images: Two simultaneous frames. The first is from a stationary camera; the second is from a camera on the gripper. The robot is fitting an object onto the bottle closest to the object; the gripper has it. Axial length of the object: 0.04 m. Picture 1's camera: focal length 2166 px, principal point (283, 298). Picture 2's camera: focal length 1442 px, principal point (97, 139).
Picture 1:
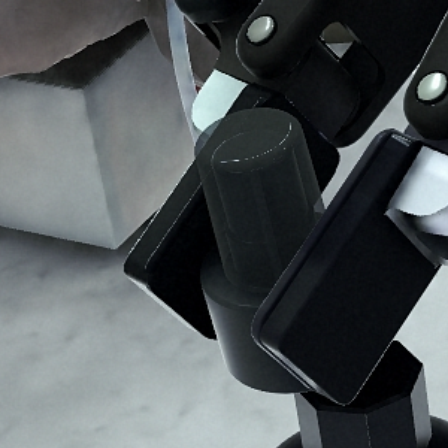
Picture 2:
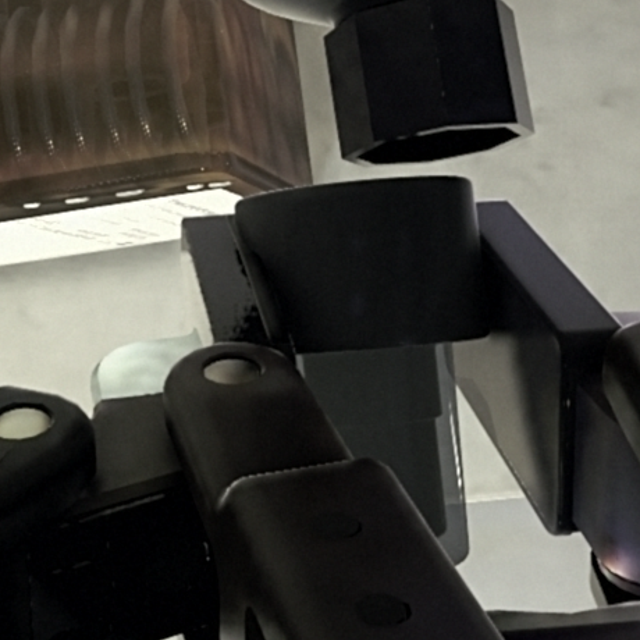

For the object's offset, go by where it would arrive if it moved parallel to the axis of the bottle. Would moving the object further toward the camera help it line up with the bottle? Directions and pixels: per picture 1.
Yes

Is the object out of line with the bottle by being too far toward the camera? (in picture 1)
No

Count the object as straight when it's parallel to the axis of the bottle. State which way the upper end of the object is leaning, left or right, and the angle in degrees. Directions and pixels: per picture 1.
Left, 5 degrees

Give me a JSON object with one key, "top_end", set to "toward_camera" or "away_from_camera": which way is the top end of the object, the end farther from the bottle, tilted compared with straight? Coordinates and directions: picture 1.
{"top_end": "toward_camera"}

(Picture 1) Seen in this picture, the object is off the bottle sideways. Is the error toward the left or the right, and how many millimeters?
Toward the left, 8 mm

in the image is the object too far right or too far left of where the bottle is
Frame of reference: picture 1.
too far left

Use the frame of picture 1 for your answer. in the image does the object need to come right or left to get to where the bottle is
right
